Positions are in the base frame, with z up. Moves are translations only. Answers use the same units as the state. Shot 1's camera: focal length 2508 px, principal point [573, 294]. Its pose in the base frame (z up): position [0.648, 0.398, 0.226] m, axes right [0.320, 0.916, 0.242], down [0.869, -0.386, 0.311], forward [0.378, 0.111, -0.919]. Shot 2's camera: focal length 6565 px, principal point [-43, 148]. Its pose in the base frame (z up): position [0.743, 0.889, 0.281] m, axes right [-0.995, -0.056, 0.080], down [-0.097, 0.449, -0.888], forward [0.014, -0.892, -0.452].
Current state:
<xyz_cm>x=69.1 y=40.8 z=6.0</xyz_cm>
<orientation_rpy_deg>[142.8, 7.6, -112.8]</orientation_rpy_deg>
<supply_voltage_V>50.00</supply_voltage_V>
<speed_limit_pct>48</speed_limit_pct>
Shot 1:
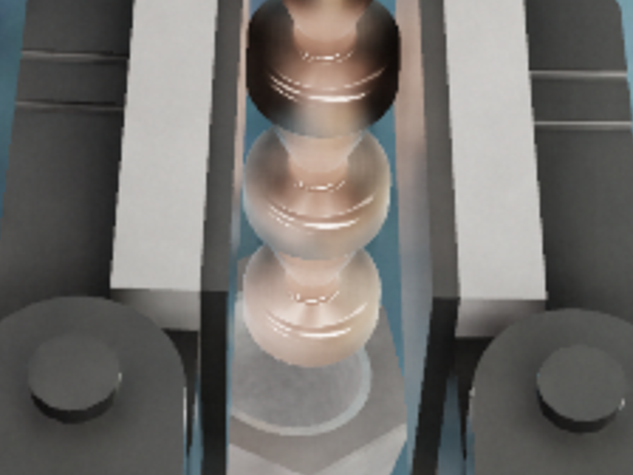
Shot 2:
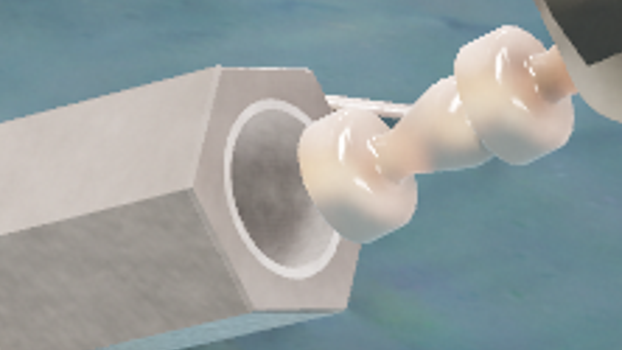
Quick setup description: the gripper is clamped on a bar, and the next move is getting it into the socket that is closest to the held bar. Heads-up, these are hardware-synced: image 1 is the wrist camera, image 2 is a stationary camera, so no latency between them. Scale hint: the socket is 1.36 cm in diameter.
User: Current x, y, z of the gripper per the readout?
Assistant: x=69.1 y=40.8 z=6.0

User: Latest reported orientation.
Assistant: [142.8, 7.6, -112.8]
